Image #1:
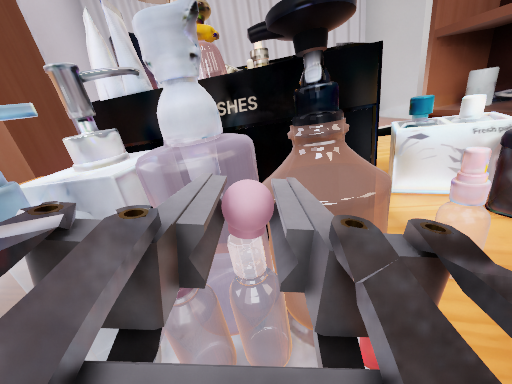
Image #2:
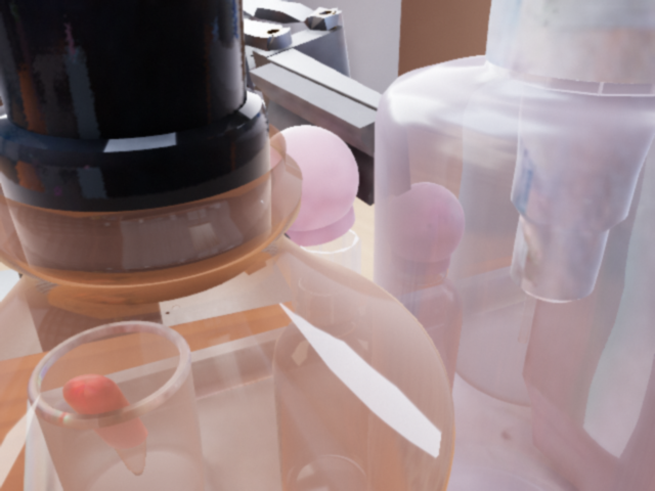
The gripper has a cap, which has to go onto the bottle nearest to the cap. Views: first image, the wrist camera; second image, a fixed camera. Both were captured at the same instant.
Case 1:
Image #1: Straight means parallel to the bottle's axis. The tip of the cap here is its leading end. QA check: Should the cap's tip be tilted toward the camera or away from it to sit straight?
The tip should be tilted 3.5° toward the camera.

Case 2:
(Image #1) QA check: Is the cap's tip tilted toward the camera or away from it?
The tip is tilted 3.5° away from the camera.

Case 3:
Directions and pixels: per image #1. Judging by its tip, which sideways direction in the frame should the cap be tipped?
Right

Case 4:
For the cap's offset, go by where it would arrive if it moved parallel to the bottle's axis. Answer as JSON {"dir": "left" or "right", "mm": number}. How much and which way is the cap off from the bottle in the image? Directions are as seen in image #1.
{"dir": "right", "mm": 2}

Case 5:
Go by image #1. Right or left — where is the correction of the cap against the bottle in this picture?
Left

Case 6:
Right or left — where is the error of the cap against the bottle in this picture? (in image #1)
Right
